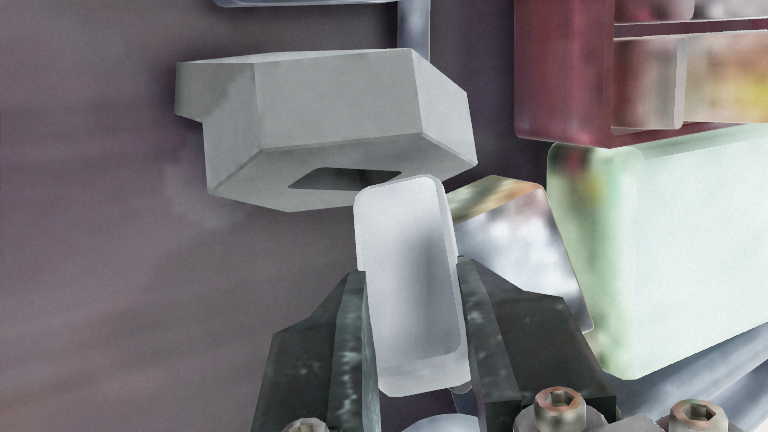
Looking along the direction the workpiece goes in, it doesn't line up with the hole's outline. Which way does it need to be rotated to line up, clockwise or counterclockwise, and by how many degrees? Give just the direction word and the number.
clockwise 43
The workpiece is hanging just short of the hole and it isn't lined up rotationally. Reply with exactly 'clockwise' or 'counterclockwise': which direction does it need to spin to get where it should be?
clockwise
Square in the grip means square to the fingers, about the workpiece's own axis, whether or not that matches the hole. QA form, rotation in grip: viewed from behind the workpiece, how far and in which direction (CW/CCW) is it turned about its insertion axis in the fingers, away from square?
8° CCW
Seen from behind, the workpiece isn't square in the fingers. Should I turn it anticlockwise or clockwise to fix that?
clockwise
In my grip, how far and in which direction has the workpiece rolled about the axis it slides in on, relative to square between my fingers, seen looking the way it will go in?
8° counterclockwise
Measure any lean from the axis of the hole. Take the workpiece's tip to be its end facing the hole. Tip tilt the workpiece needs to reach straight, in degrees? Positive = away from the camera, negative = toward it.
-23°
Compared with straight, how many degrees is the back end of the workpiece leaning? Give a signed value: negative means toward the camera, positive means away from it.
-23°
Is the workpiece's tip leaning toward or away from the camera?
It's leaning away from the camera.
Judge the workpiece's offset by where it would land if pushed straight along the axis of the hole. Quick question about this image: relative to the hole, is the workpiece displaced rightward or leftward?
It's displaced rightward.
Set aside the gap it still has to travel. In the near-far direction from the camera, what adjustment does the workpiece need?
Move it farther from the camera.
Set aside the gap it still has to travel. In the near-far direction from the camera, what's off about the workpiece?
It's too near the camera.
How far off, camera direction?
15.4 mm too close to the camera.
